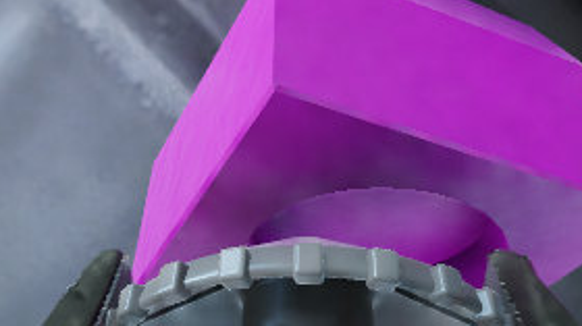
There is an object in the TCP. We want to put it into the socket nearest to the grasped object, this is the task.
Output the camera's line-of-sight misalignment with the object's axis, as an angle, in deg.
64°
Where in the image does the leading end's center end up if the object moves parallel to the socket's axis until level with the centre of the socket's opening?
(305, 216)
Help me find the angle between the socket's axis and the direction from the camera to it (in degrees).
63°
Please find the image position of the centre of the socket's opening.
(374, 263)
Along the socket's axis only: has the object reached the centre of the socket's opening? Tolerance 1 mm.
no
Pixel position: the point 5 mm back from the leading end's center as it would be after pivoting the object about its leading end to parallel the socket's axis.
(306, 289)
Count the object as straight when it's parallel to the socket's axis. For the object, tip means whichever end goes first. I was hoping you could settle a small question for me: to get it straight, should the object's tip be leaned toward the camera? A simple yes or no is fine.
No
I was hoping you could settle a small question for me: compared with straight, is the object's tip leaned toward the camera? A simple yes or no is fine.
Yes
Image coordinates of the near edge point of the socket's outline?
(373, 187)
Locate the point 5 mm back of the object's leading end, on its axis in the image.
(306, 290)
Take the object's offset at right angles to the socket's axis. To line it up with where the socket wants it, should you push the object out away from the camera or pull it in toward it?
Push out
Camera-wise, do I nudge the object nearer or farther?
farther
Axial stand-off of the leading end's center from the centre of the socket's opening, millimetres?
6 mm
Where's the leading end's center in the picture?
(306, 255)
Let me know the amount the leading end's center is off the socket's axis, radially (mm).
18 mm
